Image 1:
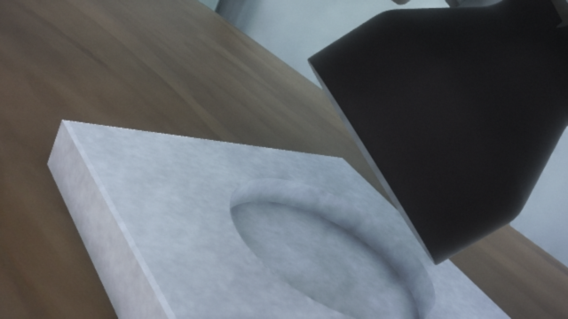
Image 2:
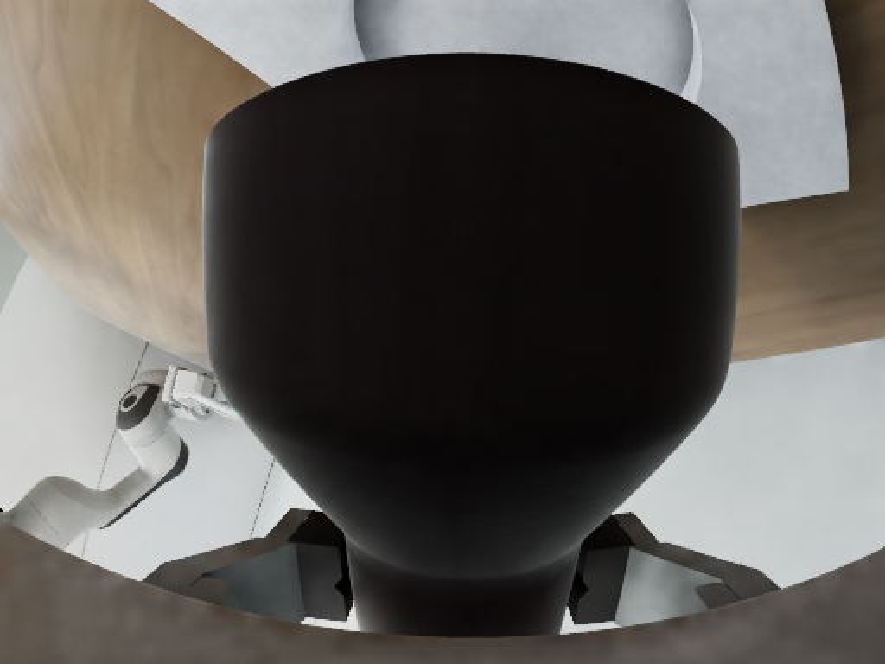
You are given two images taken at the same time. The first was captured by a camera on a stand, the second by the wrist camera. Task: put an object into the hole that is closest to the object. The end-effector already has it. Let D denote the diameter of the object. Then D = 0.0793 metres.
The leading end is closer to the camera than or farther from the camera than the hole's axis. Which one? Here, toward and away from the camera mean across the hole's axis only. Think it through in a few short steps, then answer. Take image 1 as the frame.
Image 1: leading end at [369, 161], hole at [334, 242]
Image 2: leading end at [471, 162], hole at [510, 70]
Let g be the gap along the axis, d the offset away from image 1's camera, and s the offset to the right in image 1
s ≈ -3.3 mm
In image 1 it looks 29.3 mm out along the axis: 0.9 g + 0.44 d = 29.3
In image 2 it looks -1.5 mm across the axis (right is positive): 1.0 d - 0.04 s = -1.5
Solving: g = 33.4 mm, d = -1.6 mm
Answer: closer
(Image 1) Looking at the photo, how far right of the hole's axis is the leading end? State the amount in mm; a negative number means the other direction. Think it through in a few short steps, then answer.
Leading end at [369, 161], hole at [334, 242]
Gap along the axis ≈ 33.4 mm
Pushed straight in, it lands at [325, 239]
Its miss has a component of 9.4 px left
Scale that way ≈ 2.86 px/mm
Offset = 9.4 / 2.86 = 3.3 mm
Answer: -3.3
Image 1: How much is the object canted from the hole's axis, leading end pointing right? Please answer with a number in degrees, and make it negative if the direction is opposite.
-29
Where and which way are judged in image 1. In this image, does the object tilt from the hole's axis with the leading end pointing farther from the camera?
no
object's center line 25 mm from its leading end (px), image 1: [435, 121]
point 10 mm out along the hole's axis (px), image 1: [347, 220]
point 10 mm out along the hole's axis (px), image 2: [502, 96]
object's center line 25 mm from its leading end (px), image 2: [469, 318]
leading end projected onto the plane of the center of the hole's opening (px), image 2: [506, 56]
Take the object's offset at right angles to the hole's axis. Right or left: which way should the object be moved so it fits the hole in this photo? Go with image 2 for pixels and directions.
right
